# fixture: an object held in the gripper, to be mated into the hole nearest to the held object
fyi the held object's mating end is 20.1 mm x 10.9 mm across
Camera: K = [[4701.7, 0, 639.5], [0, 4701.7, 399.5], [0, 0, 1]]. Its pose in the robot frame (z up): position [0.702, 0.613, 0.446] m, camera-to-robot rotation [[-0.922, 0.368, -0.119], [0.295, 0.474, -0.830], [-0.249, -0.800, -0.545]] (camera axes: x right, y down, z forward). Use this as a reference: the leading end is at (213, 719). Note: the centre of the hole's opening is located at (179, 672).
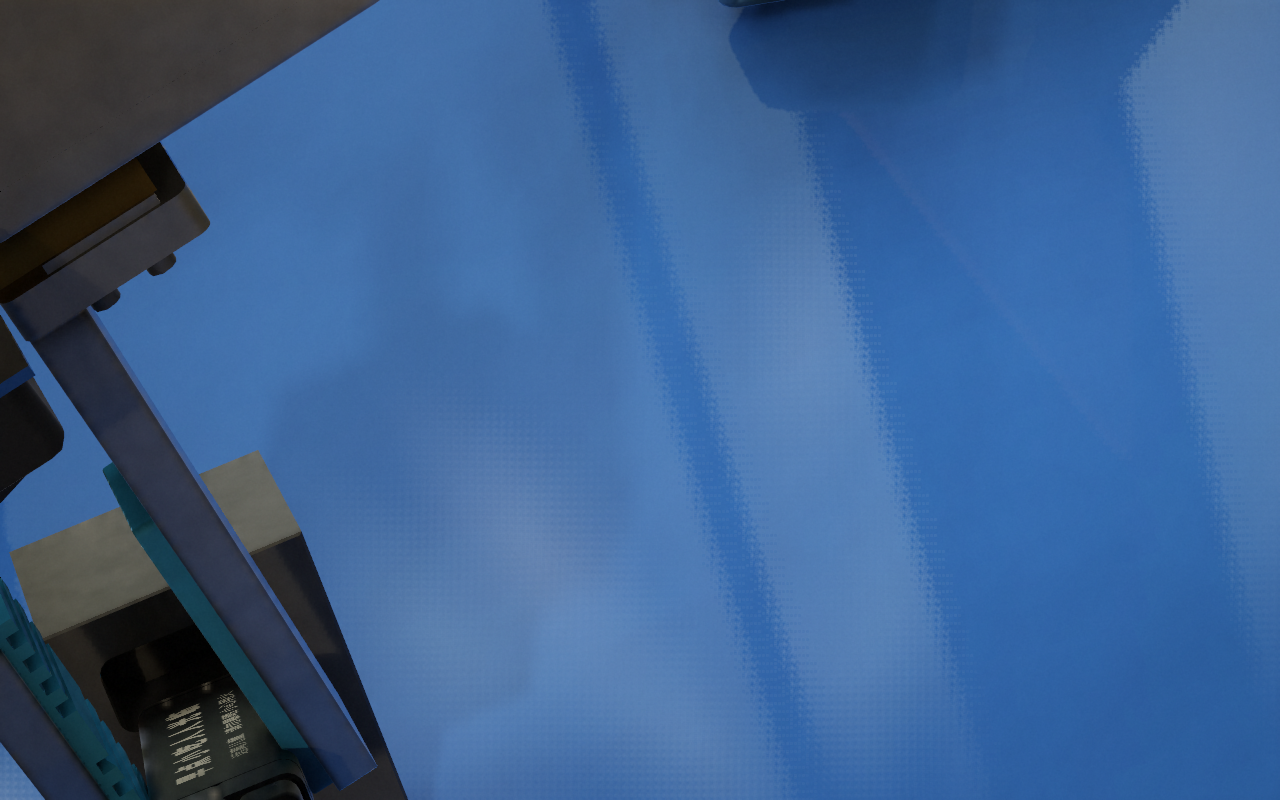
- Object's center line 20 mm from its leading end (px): (220, 749)
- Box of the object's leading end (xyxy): [132, 657, 293, 780]
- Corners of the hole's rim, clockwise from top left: (94, 665), (234, 607), (264, 679), (125, 737)
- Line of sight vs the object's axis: 12°
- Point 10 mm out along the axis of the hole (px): (190, 697)
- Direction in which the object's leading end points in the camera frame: [-0.14, -0.14, 0.98]
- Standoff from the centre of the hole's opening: 3.1 mm
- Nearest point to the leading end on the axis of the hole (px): (183, 680)
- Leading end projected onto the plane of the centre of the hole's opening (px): (209, 711)
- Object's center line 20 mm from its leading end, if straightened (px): (235, 770)

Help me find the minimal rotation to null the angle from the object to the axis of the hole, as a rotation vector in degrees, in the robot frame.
[-10, -1, 2]

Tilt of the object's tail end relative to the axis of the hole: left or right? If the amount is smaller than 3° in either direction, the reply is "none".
none

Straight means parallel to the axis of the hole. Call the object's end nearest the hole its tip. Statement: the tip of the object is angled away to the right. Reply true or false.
true

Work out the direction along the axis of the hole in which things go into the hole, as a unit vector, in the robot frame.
[0.00, -0.98, -0.22]

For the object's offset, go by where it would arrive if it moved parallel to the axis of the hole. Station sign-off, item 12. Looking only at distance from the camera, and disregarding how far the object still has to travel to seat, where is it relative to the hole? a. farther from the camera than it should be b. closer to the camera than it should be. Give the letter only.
a

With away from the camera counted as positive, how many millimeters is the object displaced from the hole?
7.2 mm

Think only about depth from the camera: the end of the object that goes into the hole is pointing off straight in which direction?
Away from the camera

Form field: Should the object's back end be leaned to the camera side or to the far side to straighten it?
The back end should be leaned 10° to the far side.
